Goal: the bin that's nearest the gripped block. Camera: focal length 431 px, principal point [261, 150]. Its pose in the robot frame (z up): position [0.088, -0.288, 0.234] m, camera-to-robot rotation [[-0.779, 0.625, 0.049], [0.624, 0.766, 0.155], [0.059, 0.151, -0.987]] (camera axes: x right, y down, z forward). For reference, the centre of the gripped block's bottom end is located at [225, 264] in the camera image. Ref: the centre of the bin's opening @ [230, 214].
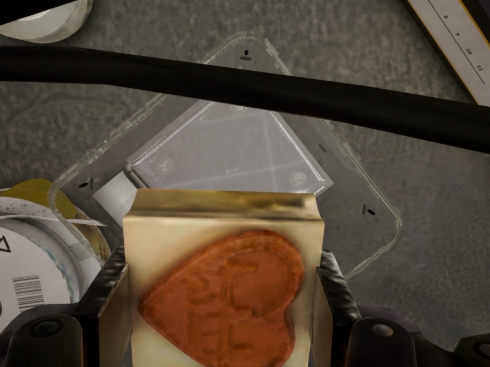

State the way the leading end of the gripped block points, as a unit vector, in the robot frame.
[-0.15, -0.15, -0.98]
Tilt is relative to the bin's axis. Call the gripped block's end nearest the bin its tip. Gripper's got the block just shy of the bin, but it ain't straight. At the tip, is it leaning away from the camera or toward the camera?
Toward
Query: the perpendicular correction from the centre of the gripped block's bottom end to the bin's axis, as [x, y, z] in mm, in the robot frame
[-5.3, -4.3, 0.0]
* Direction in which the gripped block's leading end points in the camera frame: [-0.04, -0.36, 0.93]
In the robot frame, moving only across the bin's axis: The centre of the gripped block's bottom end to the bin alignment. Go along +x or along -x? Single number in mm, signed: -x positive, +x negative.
5.3
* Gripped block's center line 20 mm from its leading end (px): [222, 309]
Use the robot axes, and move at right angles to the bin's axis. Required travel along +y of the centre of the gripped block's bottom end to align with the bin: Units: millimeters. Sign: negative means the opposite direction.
-4.3
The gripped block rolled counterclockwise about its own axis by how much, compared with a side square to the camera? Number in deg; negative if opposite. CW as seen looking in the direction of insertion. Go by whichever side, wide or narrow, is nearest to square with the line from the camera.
2
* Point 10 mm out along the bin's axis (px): [230, 223]
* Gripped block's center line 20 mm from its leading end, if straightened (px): [223, 295]
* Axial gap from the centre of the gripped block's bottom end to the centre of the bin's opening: 29.6 mm
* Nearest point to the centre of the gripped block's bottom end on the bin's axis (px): [229, 243]
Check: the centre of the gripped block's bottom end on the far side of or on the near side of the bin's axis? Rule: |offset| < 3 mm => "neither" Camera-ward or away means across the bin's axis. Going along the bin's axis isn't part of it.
Far side
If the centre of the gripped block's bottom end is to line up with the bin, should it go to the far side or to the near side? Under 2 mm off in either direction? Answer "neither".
Near side
